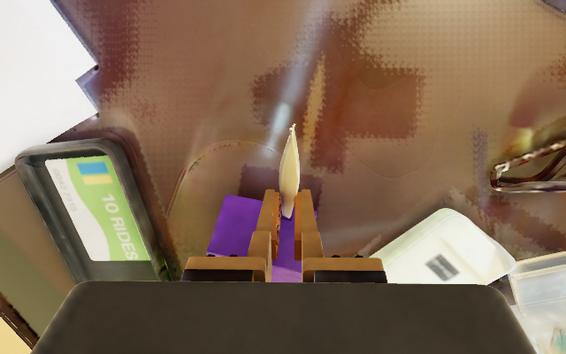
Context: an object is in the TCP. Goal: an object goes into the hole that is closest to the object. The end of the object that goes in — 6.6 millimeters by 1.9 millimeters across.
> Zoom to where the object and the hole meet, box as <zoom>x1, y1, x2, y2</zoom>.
<zoom>230, 160, 330, 260</zoom>
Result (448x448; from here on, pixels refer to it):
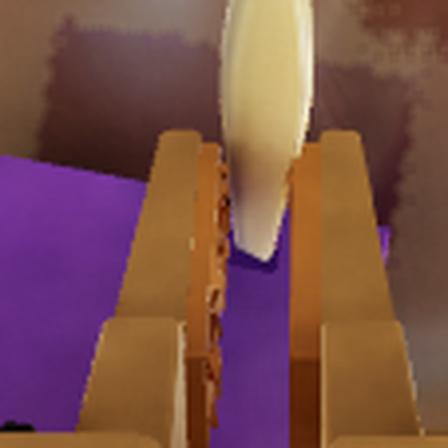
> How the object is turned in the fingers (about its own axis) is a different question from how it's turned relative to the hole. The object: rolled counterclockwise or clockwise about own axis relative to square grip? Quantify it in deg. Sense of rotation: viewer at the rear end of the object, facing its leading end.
clockwise, 27 deg
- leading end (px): [253, 248]
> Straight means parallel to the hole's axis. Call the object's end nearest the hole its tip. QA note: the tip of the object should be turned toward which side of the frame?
Right
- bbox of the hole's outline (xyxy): [201, 225, 284, 274]
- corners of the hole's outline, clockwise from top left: [209, 225], [284, 240], [276, 274], [201, 259]
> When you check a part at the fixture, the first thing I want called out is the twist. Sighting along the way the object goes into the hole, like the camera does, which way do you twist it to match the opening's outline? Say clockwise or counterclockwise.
counterclockwise
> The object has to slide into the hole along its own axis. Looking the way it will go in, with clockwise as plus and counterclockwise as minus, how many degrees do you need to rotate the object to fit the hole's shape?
-16°
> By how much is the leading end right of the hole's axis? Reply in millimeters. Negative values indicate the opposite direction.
1.3
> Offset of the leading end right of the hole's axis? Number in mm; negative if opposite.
1.3
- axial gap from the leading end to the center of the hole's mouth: 16.5 mm
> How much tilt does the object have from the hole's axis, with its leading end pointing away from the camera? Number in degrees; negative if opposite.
-2
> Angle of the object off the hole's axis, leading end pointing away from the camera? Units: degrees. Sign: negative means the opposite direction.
-2
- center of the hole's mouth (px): [242, 249]
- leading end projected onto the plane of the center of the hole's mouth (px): [252, 310]
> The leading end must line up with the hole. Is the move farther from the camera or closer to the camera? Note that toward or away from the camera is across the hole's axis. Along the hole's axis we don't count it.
farther
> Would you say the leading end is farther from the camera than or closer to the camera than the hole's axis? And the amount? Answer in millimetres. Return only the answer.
closer, 8.4 mm
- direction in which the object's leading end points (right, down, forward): [-0.03, 0.57, 0.82]
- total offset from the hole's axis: 8.5 mm
